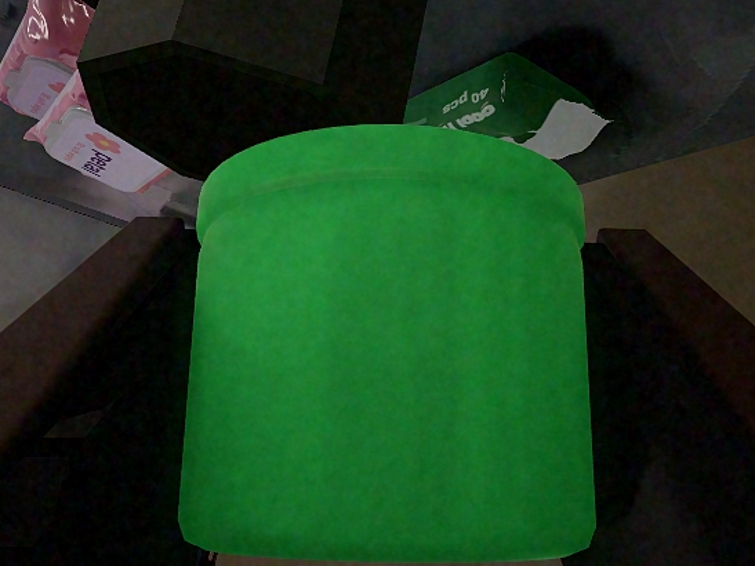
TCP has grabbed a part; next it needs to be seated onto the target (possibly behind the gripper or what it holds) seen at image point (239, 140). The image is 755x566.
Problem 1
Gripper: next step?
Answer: Swing the part's tail end 9° left and 3° away from the camera, pivoting on its leading end. Move the part 13.0 mm left and 1.9 mm towards the camera. Then slide it straight on.
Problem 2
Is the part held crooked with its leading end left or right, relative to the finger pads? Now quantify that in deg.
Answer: 0°
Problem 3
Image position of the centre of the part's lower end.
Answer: (390,215)
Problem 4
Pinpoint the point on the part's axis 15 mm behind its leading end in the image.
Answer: (388,401)
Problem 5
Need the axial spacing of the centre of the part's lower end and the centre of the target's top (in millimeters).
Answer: 2.5
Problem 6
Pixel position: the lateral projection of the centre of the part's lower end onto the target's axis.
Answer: (232,168)
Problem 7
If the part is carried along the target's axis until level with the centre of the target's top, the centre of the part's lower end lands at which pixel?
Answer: (396,187)
